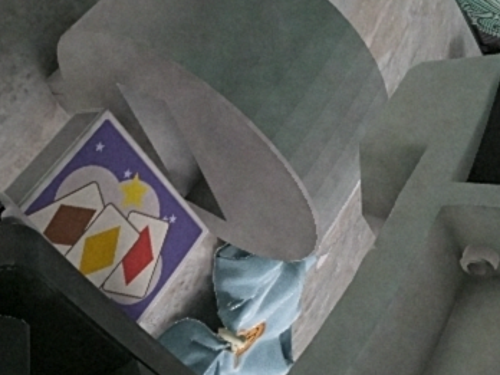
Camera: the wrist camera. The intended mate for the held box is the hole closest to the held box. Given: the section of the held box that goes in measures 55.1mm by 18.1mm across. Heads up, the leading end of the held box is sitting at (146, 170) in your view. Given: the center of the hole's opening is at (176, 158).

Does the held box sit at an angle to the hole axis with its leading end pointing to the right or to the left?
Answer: Left
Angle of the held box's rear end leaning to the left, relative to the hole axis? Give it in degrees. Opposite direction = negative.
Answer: -4
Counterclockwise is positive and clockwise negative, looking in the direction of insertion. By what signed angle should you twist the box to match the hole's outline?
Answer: -19°
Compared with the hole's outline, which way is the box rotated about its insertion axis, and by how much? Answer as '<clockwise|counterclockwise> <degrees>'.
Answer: counterclockwise 19
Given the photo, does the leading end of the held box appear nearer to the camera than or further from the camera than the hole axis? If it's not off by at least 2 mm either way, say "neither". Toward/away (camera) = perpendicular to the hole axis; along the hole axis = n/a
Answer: Further
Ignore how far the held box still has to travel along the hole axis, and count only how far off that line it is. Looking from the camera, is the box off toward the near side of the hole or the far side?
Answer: Far side
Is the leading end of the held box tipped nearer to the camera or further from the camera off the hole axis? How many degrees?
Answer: Further, 6°
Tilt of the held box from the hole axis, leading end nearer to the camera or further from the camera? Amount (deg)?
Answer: Further, 6°
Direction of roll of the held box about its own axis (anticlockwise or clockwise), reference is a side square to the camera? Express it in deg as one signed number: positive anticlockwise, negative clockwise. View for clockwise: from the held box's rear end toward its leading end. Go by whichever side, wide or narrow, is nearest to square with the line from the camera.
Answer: -29
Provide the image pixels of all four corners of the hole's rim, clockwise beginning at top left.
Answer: (115, 81), (165, 100), (227, 222), (184, 199)
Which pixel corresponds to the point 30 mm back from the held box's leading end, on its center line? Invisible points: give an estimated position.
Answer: (86, 244)
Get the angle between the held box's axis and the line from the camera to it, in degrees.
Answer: 69°
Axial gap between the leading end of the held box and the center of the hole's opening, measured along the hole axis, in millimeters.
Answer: 4.9 mm
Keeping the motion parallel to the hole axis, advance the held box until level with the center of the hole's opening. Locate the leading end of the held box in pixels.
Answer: (156, 159)
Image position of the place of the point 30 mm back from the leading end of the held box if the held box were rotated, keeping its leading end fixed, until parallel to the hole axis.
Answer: (80, 241)
